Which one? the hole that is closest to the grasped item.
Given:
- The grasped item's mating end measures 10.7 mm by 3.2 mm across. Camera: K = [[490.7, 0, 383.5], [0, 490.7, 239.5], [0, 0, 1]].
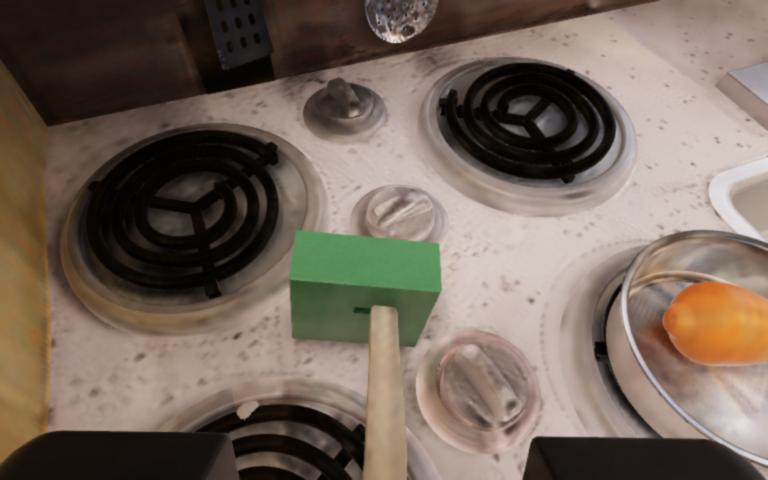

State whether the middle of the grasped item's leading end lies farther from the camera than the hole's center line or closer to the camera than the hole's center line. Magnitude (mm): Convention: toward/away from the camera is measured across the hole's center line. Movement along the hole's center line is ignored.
7.0 mm closer

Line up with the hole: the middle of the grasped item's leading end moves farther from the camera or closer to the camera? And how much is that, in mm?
7.0 mm farther

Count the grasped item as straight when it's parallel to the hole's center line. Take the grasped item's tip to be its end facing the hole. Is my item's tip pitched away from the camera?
Yes.

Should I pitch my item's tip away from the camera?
No.

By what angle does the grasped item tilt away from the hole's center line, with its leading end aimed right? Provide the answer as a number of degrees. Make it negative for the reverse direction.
0

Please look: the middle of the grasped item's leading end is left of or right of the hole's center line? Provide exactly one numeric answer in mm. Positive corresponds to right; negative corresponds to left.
+5.6

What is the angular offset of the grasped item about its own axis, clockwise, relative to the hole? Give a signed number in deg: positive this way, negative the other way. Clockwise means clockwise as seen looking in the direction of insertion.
+1

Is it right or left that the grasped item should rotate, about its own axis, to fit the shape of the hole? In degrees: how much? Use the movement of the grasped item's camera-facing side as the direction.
1° left

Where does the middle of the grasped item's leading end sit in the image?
(383, 308)

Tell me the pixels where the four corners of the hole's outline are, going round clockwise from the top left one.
(354, 307), (385, 309), (384, 315), (353, 312)

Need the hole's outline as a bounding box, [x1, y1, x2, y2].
[353, 307, 385, 315]

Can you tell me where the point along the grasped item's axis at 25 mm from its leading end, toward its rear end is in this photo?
(382, 366)

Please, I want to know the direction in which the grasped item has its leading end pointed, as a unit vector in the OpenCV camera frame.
[0.01, -0.73, 0.68]

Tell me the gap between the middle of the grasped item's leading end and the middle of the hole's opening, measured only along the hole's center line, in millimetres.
2.2

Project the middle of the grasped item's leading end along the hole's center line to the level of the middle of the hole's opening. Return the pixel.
(383, 303)

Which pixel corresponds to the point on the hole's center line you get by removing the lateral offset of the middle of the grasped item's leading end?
(369, 316)

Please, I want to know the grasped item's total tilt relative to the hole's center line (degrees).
8
